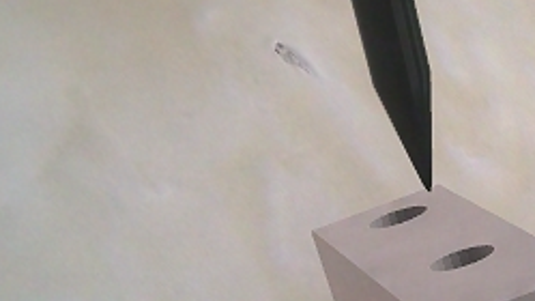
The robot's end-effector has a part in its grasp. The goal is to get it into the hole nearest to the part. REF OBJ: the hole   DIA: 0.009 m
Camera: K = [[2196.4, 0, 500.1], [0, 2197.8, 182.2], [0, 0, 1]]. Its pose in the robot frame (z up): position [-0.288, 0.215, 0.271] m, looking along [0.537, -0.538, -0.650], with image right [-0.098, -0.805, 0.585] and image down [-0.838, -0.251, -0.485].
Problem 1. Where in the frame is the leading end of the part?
(429, 192)

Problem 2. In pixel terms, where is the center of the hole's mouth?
(461, 258)

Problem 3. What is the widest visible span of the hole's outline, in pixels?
69 px

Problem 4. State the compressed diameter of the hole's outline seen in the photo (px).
17 px

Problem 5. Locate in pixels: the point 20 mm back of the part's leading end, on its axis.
(394, 49)

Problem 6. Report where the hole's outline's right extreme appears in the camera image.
(494, 247)

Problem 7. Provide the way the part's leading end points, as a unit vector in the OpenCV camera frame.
[0.22, 0.94, 0.24]

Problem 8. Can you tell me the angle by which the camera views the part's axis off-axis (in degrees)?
76°

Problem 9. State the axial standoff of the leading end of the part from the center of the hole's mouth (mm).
7.8 mm

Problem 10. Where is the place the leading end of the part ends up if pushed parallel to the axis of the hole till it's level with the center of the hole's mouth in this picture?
(447, 245)

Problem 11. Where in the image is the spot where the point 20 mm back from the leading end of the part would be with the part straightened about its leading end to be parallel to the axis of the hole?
(384, 51)

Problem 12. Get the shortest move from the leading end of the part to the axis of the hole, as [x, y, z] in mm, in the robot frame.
[-6.3, 2.8, 6.5]

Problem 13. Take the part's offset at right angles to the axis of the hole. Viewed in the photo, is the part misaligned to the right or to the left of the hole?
Left

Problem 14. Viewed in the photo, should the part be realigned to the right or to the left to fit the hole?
Right

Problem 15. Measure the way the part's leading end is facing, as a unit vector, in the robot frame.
[-0.69, -0.55, -0.48]

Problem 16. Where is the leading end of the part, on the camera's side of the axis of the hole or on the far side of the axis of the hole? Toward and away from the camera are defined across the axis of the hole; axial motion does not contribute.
far side

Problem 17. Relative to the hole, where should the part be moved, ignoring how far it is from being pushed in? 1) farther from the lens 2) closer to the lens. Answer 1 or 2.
2

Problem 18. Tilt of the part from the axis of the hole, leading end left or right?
left

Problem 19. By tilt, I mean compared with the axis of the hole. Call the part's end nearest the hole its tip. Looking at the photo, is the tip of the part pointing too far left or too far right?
It's pointing too far left.
